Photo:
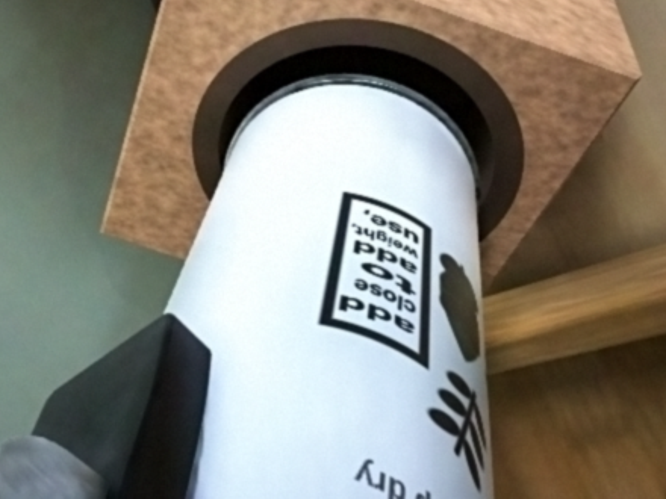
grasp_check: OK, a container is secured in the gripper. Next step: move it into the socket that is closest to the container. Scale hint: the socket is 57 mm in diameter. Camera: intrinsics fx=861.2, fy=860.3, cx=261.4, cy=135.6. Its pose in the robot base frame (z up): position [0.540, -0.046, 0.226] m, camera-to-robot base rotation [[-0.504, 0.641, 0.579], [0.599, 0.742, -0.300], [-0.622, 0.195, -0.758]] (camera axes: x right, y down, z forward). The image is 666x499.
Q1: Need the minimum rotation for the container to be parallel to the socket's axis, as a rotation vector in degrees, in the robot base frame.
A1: [-6, 5, -3]
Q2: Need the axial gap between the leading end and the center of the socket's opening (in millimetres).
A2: 7.1 mm
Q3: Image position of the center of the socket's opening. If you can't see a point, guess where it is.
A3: (353, 163)
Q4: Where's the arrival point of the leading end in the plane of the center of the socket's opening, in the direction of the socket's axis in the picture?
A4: (351, 166)
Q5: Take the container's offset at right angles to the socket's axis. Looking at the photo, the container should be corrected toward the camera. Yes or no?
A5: Yes
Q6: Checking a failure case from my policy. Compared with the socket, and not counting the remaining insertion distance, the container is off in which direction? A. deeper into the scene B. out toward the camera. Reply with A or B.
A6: A
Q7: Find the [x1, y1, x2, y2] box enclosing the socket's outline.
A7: [218, 45, 494, 261]
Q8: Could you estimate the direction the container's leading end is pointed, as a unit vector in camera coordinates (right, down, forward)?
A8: [0.18, -0.48, 0.86]
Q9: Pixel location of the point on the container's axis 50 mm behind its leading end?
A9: (318, 363)
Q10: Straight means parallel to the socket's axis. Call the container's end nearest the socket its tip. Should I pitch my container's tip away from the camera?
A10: No.
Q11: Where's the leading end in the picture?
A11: (349, 188)
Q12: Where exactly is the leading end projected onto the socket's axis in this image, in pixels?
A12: (350, 185)
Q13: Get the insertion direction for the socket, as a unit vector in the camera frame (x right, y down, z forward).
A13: [0.15, -0.60, 0.79]
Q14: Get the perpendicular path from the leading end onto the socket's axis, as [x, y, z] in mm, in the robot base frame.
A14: [-0.9, -0.2, 0.1]
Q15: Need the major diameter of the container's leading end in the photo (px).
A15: 256 px
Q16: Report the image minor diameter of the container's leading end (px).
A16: 214 px
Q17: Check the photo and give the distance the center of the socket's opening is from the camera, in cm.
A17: 18.0 cm
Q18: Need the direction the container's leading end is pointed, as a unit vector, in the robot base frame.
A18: [0.10, -0.51, -0.86]
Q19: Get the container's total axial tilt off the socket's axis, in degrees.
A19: 8.0°
